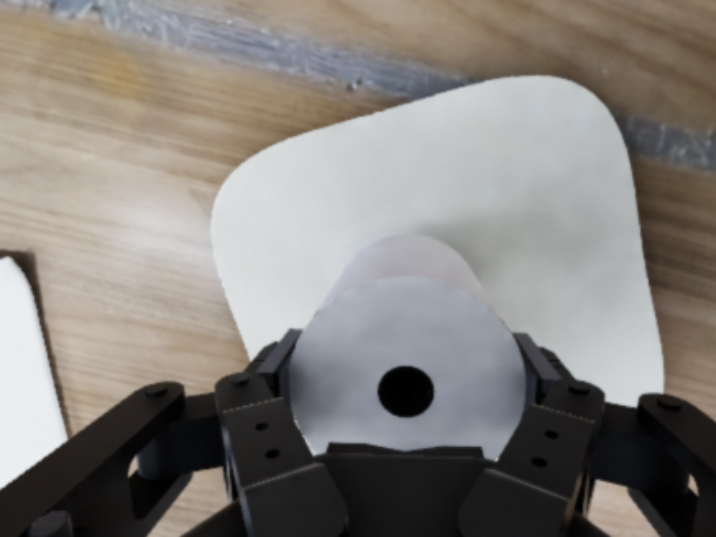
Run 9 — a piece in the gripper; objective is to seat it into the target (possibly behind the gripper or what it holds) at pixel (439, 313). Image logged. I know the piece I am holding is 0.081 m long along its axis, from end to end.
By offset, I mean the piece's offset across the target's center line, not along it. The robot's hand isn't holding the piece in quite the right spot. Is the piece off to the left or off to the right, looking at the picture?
It's off to the left.
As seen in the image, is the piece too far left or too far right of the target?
Too far left
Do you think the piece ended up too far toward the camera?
Yes
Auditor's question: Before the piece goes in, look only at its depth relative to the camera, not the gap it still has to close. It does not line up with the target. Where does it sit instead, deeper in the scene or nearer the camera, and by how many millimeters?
Nearer the camera, 11.8 mm
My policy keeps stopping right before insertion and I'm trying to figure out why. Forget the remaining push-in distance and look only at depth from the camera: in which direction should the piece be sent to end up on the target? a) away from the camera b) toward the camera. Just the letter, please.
a
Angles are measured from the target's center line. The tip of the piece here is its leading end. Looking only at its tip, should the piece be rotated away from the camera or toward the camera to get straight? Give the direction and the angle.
Away from the camera, 1.5°
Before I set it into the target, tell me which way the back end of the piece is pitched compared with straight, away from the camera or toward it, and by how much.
Away from the camera by 1.5°
